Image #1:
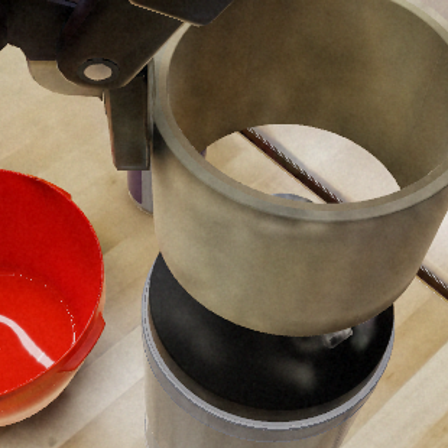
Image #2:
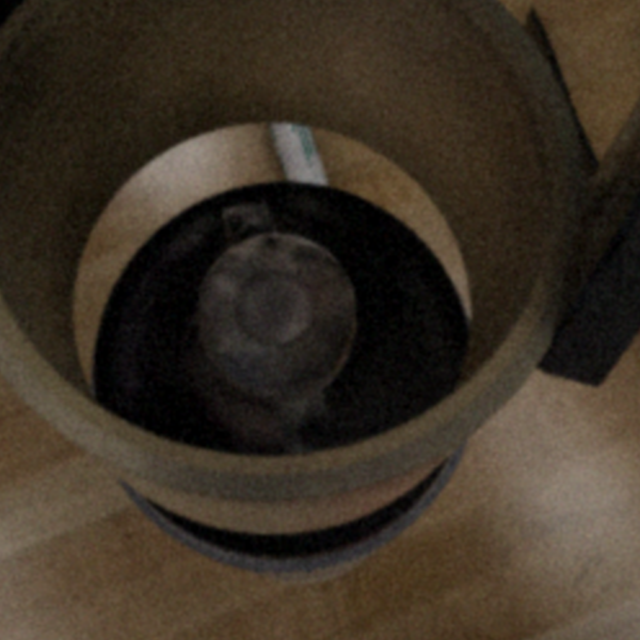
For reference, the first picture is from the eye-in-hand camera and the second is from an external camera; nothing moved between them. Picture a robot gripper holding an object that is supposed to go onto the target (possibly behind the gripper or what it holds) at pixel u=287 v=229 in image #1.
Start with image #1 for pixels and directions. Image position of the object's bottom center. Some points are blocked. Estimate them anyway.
[289, 215]
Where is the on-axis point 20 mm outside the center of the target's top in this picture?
[300, 178]
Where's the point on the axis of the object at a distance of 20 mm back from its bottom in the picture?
[298, 163]
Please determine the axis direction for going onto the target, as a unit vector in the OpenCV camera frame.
[-0.02, 0.53, 0.85]
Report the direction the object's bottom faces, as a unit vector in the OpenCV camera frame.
[0.02, 0.51, 0.86]
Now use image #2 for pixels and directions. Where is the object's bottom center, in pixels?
[273, 300]
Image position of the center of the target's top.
[275, 305]
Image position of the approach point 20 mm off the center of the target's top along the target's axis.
[268, 261]
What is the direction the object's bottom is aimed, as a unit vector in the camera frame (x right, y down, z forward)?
[-0.04, 0.36, 0.93]
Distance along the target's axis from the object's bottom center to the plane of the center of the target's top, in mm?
4.8 mm
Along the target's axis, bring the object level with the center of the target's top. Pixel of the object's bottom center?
[275, 309]
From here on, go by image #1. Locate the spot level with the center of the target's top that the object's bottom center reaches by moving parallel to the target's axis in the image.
[286, 226]
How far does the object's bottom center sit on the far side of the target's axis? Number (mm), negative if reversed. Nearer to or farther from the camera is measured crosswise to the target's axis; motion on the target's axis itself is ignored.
0.5
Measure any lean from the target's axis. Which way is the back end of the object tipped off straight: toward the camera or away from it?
The back end is tipped toward the camera.
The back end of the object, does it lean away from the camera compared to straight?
No
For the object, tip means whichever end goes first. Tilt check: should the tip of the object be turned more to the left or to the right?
left
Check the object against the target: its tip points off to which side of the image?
Right
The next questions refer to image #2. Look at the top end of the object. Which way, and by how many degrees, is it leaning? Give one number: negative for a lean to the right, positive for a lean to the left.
-2°
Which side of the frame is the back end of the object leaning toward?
Right
